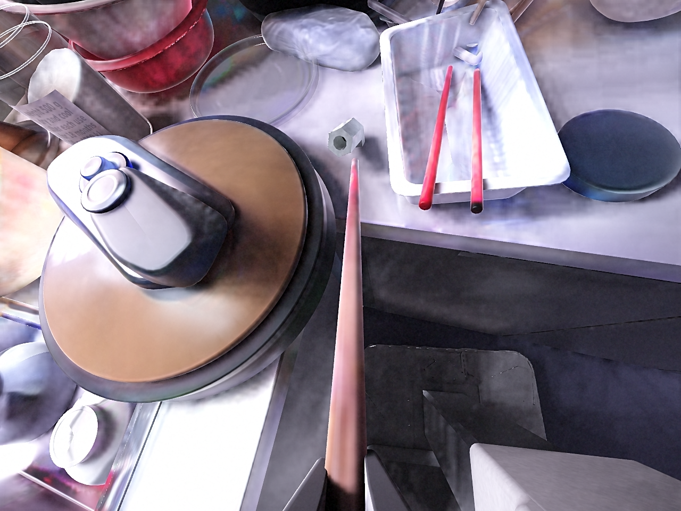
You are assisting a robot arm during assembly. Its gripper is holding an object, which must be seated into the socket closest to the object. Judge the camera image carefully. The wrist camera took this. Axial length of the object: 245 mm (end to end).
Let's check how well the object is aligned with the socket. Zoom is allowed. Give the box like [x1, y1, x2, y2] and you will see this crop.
[310, 90, 410, 190]
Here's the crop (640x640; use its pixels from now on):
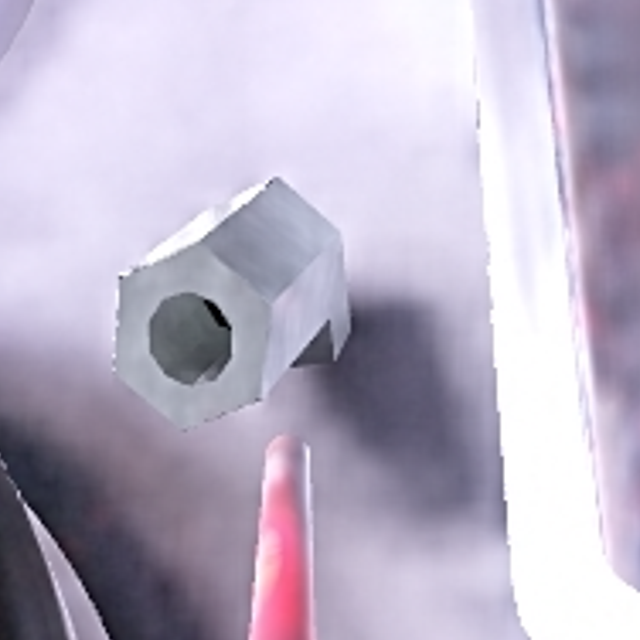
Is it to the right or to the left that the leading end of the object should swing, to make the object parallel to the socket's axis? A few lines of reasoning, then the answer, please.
Leading end at [287, 453]
50 mm back along its center line: [283, 591]
If it were straight, that would be at [195, 581]
The difference has a component of 86.3 px to the right
At about 7.99 px/mm, that's 86.3 / 7.99 = 10.8 mm
Its back end leans asin(10.8 / 50) = 12° that way, so its leading end points to the left
Final answer: Right
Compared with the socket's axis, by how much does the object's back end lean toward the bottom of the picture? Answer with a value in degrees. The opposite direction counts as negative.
+1
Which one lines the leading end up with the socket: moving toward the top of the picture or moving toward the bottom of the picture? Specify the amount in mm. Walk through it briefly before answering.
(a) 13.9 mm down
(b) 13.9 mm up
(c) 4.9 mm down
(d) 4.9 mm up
Leading end at [287, 453], socket at [189, 339]
Gap along the axis ≈ 2.8 mm
Pushed straight in, it lands at [292, 447]
Its miss has a component of 99.4 px toward the bottom of the picture
Scale that way ≈ 7.15 px/mm
Offset = 99.4 / 7.15 = 13.9 mm
Final answer: b
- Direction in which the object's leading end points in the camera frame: [0.05, -0.62, 0.78]
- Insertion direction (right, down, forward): [0.27, -0.59, 0.76]
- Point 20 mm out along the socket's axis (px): [149, 378]
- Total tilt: 12 degrees
